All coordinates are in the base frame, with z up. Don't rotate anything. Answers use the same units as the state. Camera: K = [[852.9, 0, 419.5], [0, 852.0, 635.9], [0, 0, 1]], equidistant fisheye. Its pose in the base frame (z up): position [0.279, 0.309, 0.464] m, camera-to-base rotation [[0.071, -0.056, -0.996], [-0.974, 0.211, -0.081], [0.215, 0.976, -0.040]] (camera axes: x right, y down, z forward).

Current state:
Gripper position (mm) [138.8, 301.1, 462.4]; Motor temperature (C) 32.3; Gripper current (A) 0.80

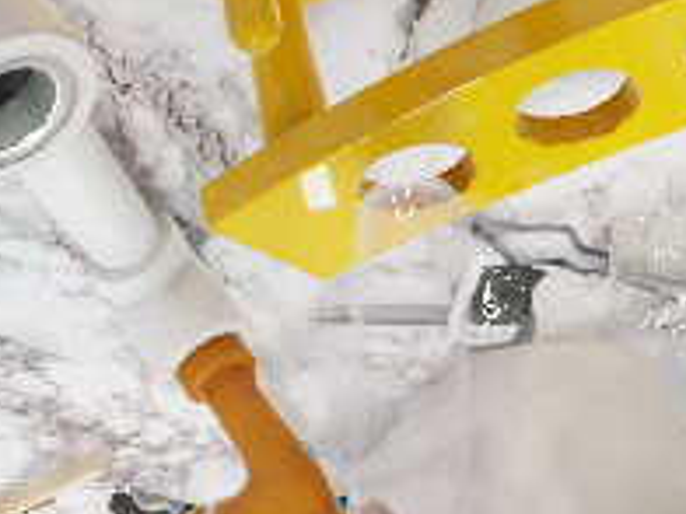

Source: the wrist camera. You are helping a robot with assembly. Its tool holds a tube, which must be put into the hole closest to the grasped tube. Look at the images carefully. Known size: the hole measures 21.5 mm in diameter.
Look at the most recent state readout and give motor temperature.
32.3 C

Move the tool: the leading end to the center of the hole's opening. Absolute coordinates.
[130.0, 298.7, 457.7]
